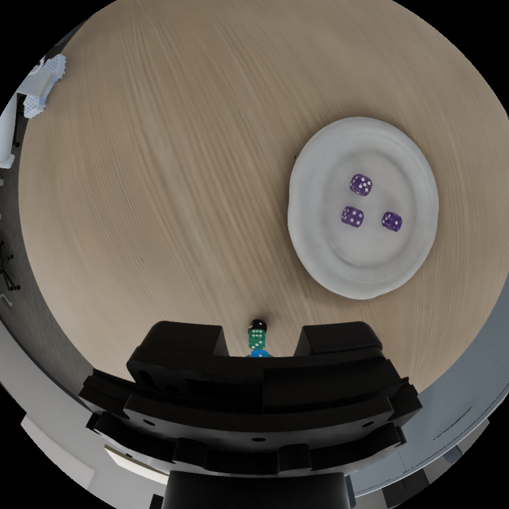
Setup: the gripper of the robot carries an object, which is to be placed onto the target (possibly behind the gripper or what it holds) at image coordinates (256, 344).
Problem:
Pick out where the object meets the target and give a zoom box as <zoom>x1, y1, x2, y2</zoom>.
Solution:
<zoom>210, 300, 310, 400</zoom>
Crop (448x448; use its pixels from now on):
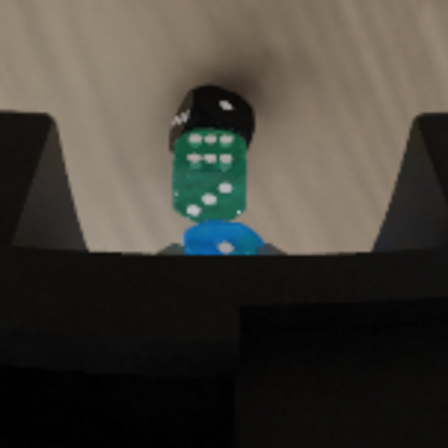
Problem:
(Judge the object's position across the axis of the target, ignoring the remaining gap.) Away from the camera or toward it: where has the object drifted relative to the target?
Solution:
Away from it
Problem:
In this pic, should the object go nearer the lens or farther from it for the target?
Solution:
Nearer
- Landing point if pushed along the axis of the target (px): (219, 209)
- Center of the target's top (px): (209, 199)
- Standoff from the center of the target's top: 9 mm
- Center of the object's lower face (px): (219, 242)
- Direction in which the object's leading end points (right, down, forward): [0.02, -0.37, 0.93]
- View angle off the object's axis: 50.2°
